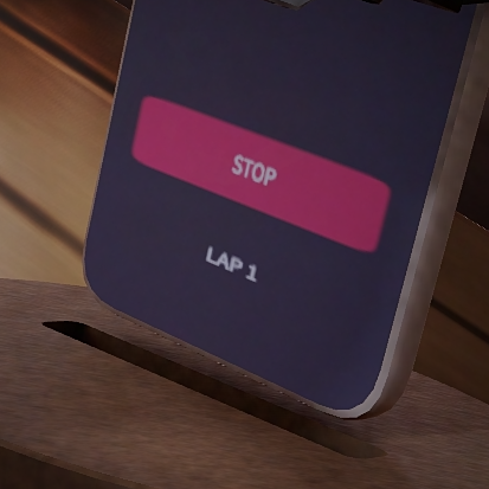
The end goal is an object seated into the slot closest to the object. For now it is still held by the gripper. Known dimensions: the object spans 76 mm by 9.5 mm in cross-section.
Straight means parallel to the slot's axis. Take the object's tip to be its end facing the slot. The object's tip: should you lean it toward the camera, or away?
toward

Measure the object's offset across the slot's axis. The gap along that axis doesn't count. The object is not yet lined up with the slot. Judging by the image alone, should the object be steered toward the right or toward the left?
Toward the left

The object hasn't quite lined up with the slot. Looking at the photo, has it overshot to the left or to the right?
It has overshot to the right.

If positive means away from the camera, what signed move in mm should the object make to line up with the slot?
-8.0 mm

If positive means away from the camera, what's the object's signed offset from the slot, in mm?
+8.0 mm

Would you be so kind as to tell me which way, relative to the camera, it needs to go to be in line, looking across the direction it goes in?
Toward the camera
